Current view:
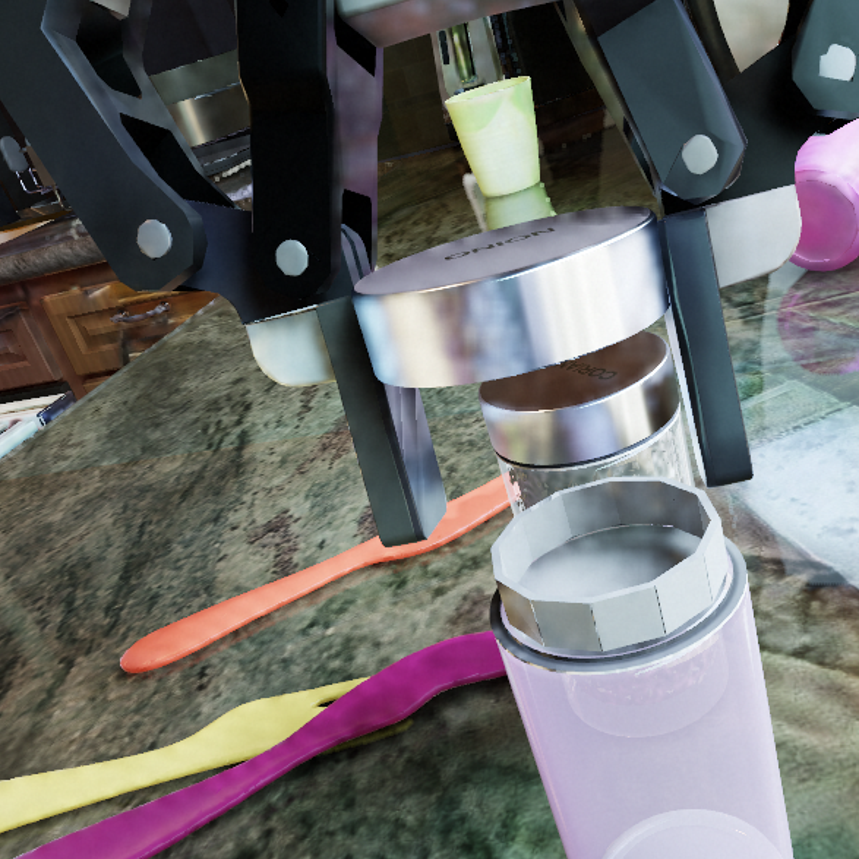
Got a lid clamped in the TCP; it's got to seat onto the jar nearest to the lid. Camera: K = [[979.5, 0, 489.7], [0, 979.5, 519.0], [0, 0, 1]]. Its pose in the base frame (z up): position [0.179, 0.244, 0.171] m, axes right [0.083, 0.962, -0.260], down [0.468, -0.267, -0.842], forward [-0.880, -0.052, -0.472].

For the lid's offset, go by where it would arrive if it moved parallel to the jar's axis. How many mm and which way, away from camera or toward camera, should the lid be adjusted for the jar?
0.8 mm away from the camera.
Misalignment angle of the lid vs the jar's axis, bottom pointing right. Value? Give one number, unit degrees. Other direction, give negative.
-1.1
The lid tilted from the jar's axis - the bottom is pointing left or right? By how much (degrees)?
left, 1.1 degrees
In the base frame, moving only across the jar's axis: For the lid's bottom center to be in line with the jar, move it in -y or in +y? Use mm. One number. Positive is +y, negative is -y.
4.4
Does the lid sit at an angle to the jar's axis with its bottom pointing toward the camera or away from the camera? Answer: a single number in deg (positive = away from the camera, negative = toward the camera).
-5.5
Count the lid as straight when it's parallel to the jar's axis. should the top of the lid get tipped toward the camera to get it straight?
yes
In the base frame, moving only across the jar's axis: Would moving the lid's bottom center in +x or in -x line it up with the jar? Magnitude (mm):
-x, 0.6 mm
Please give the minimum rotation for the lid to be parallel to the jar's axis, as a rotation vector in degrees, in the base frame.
[1, 5, 0]
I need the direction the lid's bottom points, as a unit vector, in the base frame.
[0.10, -0.02, -1.00]
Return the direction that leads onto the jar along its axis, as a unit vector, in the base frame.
[0.00, 0.00, -1.00]
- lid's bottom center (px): (520, 333)
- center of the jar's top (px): (601, 533)
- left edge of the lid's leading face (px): (375, 370)
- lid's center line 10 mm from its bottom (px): (504, 265)
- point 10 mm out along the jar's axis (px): (588, 480)
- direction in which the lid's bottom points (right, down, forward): [0.24, 0.89, 0.39]
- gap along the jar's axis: 36.2 mm
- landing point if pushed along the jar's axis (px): (575, 542)
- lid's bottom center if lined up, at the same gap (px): (549, 324)
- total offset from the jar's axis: 4.4 mm
